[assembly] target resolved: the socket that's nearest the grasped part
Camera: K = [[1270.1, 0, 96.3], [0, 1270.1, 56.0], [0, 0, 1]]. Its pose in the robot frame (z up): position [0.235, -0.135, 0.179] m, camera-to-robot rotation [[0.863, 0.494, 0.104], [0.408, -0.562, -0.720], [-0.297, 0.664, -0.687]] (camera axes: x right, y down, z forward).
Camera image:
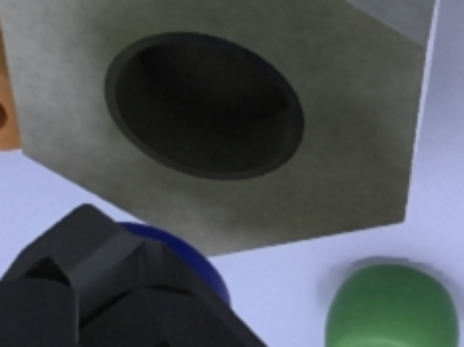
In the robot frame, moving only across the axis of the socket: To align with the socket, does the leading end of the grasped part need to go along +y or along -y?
+y
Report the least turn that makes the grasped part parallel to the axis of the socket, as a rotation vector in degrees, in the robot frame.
[-6, 7, 0]
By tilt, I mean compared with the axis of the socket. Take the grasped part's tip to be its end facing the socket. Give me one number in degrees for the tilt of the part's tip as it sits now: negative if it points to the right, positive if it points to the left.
-9°
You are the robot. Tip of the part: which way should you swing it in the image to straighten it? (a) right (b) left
b
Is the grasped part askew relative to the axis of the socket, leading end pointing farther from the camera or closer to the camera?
closer
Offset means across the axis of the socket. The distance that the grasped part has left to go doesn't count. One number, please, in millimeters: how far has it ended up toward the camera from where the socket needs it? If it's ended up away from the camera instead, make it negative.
-10 mm
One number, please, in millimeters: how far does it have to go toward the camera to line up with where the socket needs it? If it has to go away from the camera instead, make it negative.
+10 mm
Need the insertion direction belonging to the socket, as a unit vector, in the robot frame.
[0.00, 0.00, -1.00]
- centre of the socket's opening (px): (202, 109)
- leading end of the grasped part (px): (161, 270)
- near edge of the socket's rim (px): (222, 48)
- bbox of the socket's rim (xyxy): [114, 41, 292, 172]
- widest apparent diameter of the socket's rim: 183 px
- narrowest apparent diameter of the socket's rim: 123 px
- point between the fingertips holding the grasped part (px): (121, 294)
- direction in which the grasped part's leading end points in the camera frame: [0.45, -0.65, 0.61]
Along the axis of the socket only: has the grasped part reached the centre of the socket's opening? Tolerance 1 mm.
no
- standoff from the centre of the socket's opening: 26 mm
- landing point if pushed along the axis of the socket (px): (200, 153)
